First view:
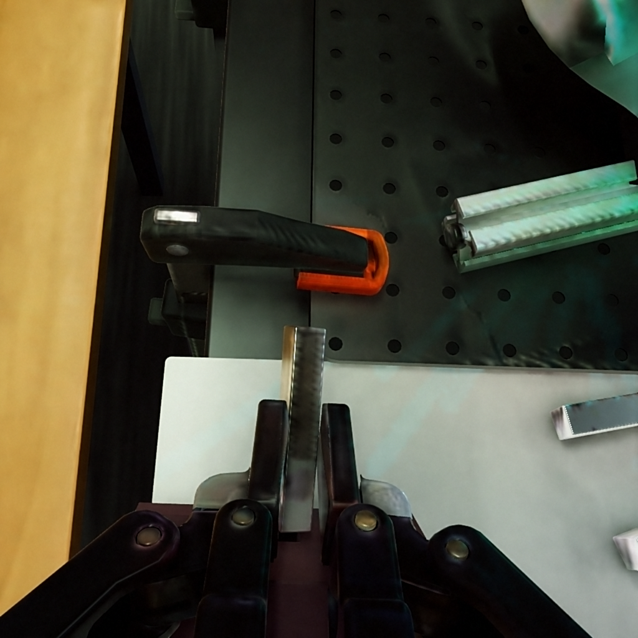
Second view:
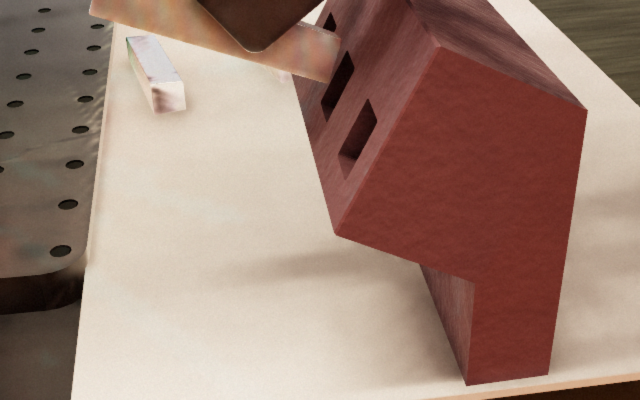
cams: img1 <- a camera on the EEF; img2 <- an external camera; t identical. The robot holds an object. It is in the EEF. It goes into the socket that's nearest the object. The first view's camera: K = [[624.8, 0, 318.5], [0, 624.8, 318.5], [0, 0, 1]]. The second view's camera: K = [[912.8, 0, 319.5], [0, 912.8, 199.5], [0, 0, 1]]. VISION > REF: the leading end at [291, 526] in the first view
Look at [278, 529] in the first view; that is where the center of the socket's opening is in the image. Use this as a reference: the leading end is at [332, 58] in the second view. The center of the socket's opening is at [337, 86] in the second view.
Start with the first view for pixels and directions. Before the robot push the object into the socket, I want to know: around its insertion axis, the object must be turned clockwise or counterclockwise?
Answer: Clockwise

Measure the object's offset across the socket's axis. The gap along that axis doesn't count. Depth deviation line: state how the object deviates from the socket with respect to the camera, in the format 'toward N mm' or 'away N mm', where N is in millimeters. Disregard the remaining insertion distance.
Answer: toward 4.8 mm

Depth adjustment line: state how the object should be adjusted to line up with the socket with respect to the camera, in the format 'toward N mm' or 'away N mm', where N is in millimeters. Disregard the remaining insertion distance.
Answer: away 4.8 mm
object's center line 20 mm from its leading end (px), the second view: [253, 33]
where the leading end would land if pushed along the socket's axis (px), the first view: [290, 537]

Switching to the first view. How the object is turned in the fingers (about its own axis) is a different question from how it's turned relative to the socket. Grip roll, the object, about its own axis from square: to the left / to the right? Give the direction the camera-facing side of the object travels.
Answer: right
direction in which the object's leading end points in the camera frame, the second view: [0.93, 0.25, 0.28]
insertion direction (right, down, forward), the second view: [0.89, 0.32, 0.32]
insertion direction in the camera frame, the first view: [-0.08, 0.99, 0.11]
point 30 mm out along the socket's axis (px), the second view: [221, 39]
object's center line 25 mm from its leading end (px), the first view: [296, 439]
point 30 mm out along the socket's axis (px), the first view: [285, 429]

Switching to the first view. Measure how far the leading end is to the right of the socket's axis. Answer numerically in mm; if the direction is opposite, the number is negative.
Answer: 3.5

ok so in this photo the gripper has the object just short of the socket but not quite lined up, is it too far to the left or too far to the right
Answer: too far to the right
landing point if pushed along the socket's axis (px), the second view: [344, 63]
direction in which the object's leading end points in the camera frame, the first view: [-0.07, 1.00, 0.02]
